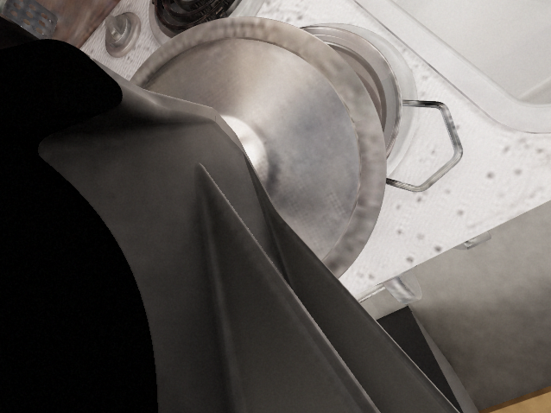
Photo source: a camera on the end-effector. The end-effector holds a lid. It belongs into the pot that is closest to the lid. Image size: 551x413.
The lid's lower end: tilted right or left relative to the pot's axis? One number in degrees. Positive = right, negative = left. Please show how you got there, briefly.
Lower end at (221, 169)
10 mm back along its center line: (208, 170)
If it were straight, that would be at (204, 163)
The difference has a component of 3.9 px right
At about 2.94 px/mm, that's 3.9 / 2.94 = 1.3 mm
Its top leans asin(1.3 / 10) = 7° that way, so its lower end points left
Final answer: -7
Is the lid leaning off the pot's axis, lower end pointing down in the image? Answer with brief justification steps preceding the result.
Lower end at (221, 169)
10 mm back along its center line: (208, 170)
If it were straight, that would be at (204, 163)
The difference has a component of 7.4 px down in the image
At about 3.4 px/mm, that's 7.4 / 3.4 = 2.2 mm
Its top leans asin(2.2 / 10) = 13° that way, so its lower end points up in the image
Final answer: No
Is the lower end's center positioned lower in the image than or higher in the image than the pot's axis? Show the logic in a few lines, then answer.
Lower end at (221, 169), pot at (286, 117)
Gap along the axis ≈ 52.5 mm
Pushed straight in, it lands at (273, 189)
Its miss has a component of 70.1 px down in the image
Scale that way ≈ 1.88 px/mm
Offset = 70.1 / 1.88 = 37.3 mm
Final answer: Lower
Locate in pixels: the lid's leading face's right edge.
(385, 153)
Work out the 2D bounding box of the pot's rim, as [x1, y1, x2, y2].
[207, 29, 395, 211]
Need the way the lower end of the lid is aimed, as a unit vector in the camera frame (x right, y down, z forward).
[0.31, -0.05, 0.95]
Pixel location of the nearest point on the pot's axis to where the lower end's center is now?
(243, 59)
